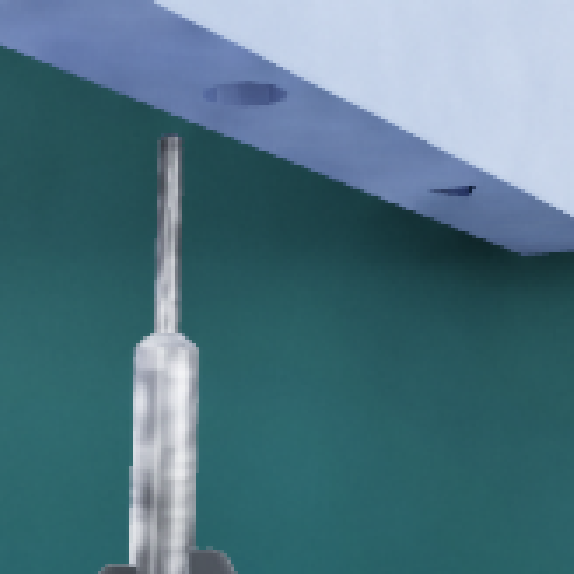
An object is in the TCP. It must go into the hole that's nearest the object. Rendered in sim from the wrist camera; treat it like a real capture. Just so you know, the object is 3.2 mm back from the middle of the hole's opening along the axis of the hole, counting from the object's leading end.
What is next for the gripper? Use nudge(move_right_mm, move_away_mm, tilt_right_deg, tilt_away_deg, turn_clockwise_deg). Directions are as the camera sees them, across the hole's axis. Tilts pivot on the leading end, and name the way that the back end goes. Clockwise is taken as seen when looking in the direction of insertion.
nudge(6.6, -2.0, 1, -8, 0)
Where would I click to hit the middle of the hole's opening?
(245, 94)
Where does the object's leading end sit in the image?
(171, 134)
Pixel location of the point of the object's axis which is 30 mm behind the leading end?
(164, 470)
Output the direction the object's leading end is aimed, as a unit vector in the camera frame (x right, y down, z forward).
[0.02, -1.00, 0.08]
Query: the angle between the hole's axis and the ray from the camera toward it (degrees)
73°
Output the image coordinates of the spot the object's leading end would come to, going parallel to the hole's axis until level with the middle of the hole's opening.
(171, 100)
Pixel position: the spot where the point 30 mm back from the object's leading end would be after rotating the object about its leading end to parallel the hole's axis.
(166, 473)
